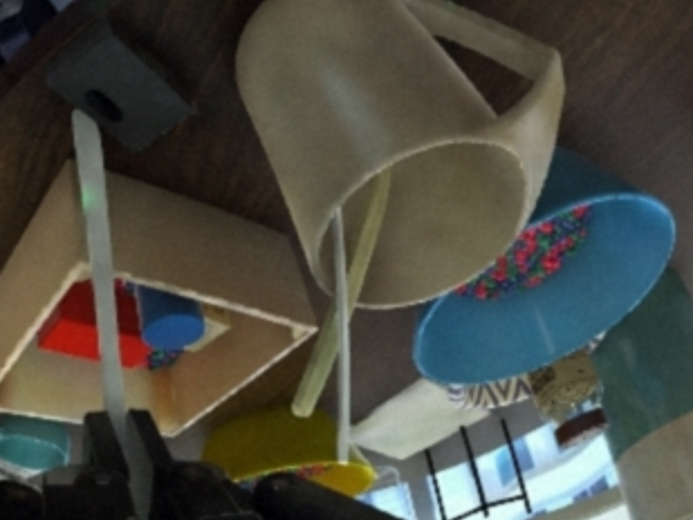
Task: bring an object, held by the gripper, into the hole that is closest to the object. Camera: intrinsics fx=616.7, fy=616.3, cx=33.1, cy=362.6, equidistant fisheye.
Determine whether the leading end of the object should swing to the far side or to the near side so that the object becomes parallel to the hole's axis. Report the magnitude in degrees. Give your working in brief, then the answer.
If it were straight, the object would be seen about 37° from end-on
It's seen about 41° from end-on
Its tail end leans 41 - 37 = 4° to the far side, so its leading end points to the near side
=> far side, 4°
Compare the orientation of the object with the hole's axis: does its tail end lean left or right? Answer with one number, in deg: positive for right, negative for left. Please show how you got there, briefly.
Leading end at x=84, y=117
50 mm back along its center line: x=96, y=213
If it were straight, that would be at x=97, y=207
The difference has a component of 2.4 px left
At about 2.98 px/mm, that's 2.4 / 2.98 = 0.8 mm
Its tail end leans asin(0.8 / 50) = 1° that way, so its leading end points right
=> -1
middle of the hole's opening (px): x=104, y=106
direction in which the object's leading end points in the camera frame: [-0.02, -0.89, 0.45]
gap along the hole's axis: 1.4 mm
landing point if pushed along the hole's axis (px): x=84, y=115
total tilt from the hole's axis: 4°
